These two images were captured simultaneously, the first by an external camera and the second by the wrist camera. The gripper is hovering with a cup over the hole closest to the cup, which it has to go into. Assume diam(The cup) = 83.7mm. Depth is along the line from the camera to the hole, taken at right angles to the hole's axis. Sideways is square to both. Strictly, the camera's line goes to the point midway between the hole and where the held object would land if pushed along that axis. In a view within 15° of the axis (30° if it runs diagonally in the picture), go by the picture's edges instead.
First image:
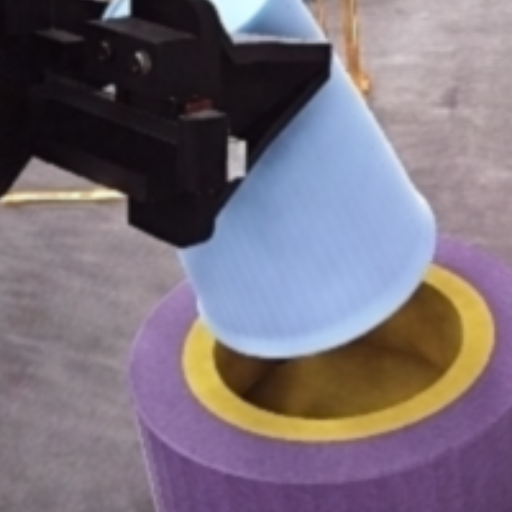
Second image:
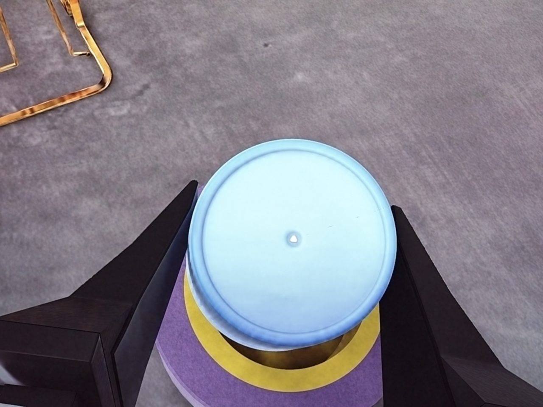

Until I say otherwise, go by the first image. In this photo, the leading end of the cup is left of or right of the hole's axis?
left

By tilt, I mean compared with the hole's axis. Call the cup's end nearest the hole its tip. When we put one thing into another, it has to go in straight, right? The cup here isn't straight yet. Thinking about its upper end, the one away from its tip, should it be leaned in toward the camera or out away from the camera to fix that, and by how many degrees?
Out away from the camera, 9 degrees.

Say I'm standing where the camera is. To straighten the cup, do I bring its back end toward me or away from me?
Away

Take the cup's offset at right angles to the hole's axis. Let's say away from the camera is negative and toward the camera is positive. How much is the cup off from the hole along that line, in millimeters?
-9.5 mm

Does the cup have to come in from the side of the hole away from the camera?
Yes

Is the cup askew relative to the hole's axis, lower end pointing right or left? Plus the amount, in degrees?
right, 14 degrees

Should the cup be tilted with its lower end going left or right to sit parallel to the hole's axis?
left
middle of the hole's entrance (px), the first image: (338, 337)
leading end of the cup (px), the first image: (316, 261)
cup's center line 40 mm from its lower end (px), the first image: (272, 174)
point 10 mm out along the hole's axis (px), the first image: (335, 313)
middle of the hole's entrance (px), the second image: (287, 283)
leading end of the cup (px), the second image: (276, 259)
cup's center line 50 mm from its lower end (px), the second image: (282, 252)
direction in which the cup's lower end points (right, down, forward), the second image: [-0.04, 0.16, 0.99]
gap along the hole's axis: 25.1 mm
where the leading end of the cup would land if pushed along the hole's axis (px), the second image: (269, 274)
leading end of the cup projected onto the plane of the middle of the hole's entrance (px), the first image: (323, 322)
